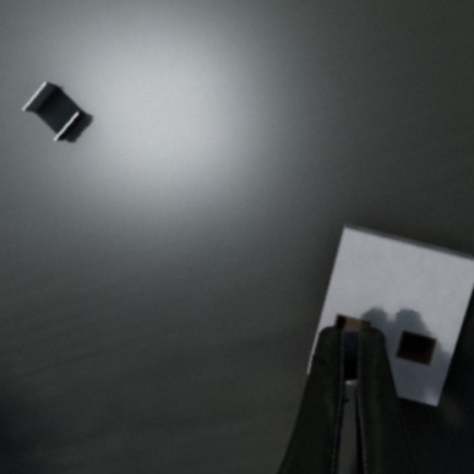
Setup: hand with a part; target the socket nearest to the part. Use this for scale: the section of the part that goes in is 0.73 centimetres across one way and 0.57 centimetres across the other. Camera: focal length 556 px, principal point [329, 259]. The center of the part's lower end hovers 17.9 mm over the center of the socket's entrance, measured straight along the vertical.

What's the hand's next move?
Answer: Swing the part's rear end 15° towards the camera, pivoting on its leading end. Twist it 25° clockwise, as seen from its rear end. Move the part 3 mm away from the camera. Then push it straight in.

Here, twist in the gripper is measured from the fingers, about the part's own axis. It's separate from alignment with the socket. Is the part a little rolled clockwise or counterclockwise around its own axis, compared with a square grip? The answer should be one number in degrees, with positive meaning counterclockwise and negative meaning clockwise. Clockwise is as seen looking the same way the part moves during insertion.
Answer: 12

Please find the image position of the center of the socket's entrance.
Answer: [350, 331]

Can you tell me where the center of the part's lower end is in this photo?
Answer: [351, 340]

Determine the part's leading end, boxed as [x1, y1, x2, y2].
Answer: [334, 328, 367, 351]

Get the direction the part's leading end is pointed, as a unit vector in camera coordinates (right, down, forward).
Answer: [0.04, -0.42, 0.91]
